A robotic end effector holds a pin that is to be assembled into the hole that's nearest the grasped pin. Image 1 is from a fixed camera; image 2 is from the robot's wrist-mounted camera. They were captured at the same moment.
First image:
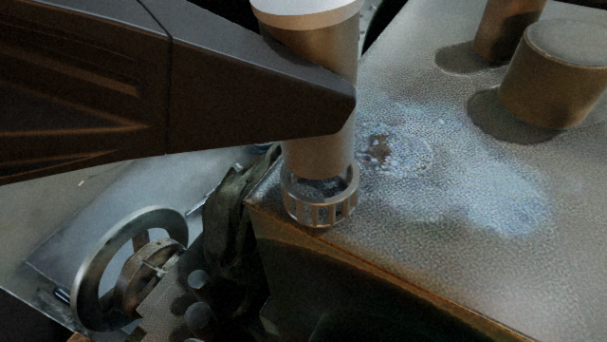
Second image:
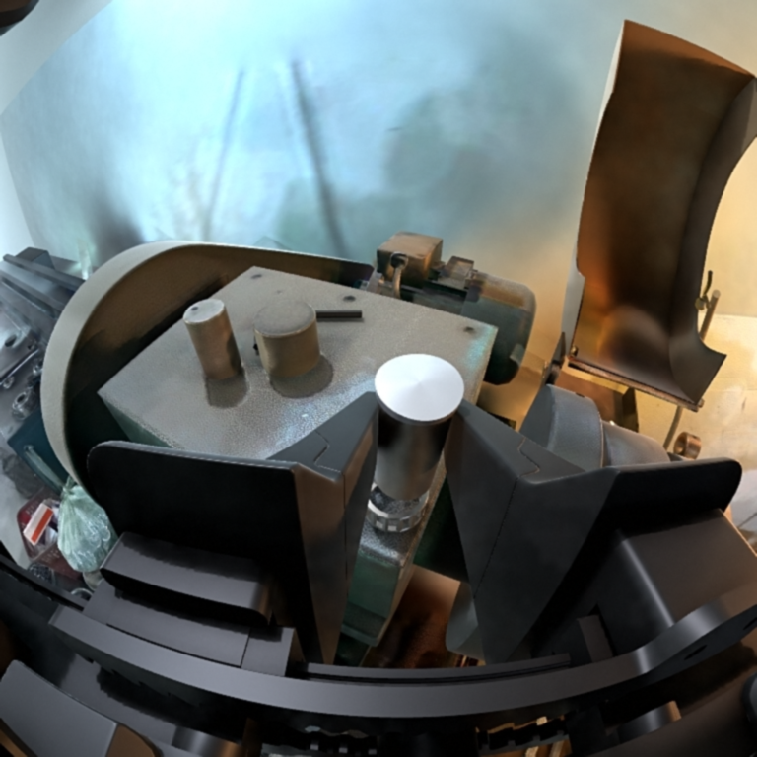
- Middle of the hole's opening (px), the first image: [320, 171]
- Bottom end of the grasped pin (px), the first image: [318, 153]
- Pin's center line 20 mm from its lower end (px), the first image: [314, 96]
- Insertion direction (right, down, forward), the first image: [0.04, 0.65, 0.76]
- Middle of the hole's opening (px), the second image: [395, 488]
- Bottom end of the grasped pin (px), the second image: [403, 474]
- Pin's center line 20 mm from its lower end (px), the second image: [409, 442]
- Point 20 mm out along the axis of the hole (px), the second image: [397, 459]
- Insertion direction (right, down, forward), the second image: [-0.01, 0.71, 0.70]
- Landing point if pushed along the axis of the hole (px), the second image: [401, 489]
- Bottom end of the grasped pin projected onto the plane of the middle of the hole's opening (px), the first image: [318, 177]
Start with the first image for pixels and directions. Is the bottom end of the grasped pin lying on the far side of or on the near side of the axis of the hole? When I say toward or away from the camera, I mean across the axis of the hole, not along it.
Near side
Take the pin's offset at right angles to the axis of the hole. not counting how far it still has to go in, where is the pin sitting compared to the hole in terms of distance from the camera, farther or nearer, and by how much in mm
nearer, 2.5 mm
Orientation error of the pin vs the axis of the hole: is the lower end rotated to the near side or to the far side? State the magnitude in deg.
1 degree to the far side
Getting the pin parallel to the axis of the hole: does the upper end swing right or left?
Right
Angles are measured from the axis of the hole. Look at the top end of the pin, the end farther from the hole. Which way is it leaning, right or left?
Left
